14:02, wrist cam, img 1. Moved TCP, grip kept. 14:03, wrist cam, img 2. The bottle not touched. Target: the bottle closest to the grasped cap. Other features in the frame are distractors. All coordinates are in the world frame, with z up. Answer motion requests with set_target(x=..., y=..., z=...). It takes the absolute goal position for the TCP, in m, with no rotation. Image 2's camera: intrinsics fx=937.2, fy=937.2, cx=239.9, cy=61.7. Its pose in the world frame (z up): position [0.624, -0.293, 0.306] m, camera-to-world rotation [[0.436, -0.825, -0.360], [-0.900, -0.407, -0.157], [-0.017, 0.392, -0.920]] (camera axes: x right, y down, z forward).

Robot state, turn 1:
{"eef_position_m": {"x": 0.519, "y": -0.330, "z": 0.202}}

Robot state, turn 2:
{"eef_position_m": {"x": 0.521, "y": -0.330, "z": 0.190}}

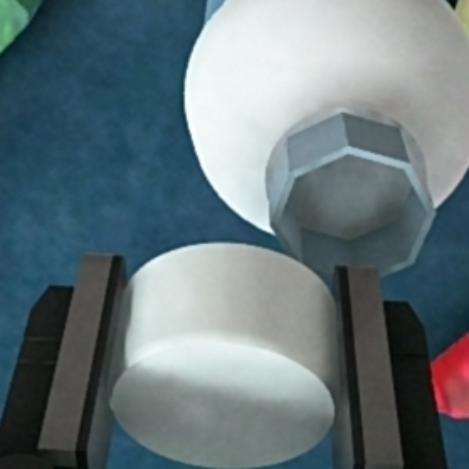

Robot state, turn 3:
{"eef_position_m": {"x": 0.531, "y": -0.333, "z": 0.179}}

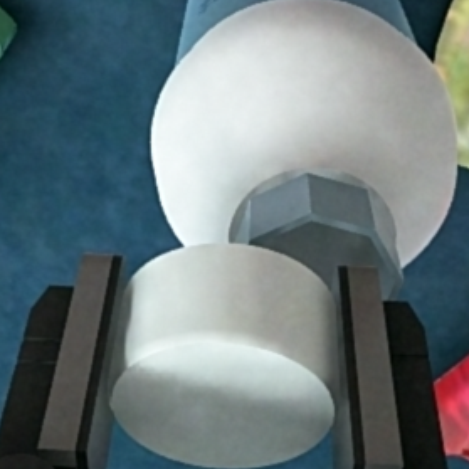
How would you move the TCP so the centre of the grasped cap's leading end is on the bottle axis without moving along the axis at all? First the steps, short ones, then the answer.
Now at {"x": 0.531, "y": -0.333, "z": 0.179}
Move by {"x": 0.006, "y": -0.014, "z": 0.000}
x: 0.531 + 0.006 = 0.537
y: -0.333 - 0.014 = -0.347
z: 0.179 + 0.000 = 0.179
So: set_target(x=0.537, y=-0.347, z=0.179)

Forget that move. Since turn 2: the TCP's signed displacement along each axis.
{"x": 0.010, "y": -0.003, "z": -0.011}
